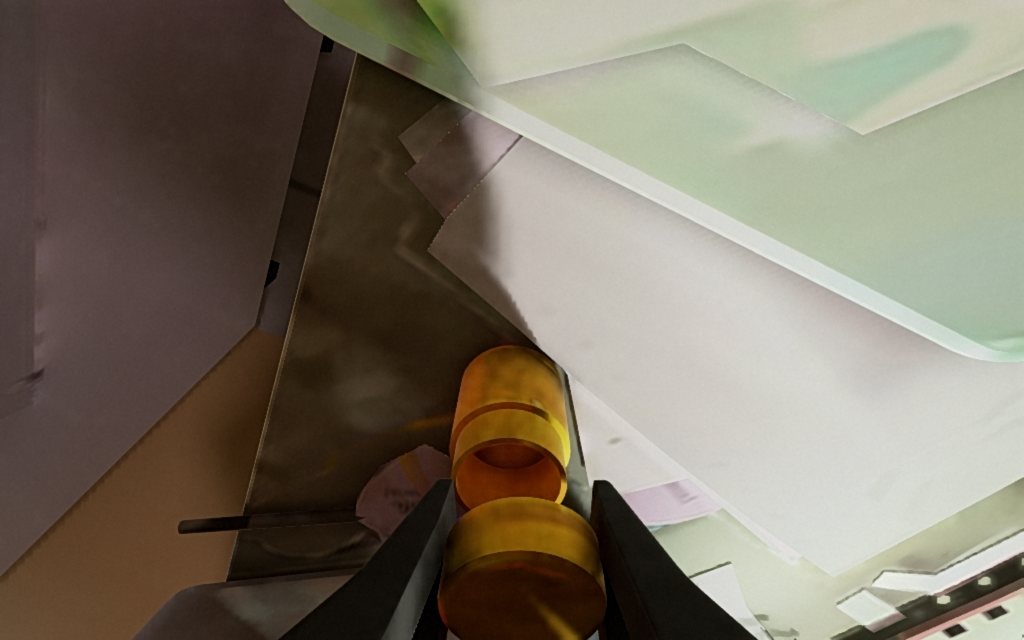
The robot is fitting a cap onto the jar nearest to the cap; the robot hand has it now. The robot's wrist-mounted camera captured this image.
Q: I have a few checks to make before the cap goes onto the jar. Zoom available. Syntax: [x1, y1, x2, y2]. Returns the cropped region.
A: [400, 360, 680, 640]
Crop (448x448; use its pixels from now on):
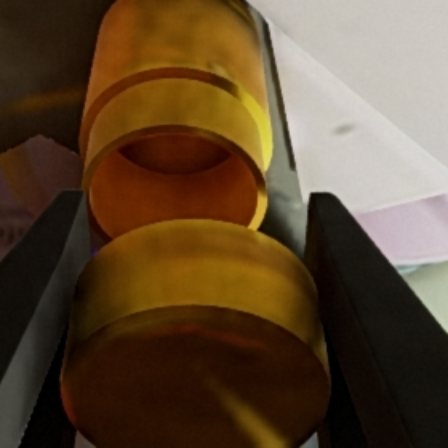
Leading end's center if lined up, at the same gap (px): x=170, y=294
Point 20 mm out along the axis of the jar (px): x=169, y=331
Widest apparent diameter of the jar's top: 186 px
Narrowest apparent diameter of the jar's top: 140 px

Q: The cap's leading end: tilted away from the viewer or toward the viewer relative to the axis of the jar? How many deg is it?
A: 0.6° toward
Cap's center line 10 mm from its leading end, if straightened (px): x=195, y=389
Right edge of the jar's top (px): x=268, y=200
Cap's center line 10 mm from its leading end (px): x=194, y=390
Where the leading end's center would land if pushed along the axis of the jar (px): x=195, y=212
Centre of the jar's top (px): x=173, y=198
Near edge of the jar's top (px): x=174, y=123

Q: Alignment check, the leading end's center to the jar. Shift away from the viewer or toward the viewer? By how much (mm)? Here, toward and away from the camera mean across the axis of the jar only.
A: 2 mm toward

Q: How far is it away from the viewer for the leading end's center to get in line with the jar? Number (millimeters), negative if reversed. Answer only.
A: -2

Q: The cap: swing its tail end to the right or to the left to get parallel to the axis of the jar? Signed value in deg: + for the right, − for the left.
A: 0.3
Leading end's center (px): x=195, y=309
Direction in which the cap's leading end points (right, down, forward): [0.03, -0.45, 0.89]
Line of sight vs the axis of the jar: 43.8°
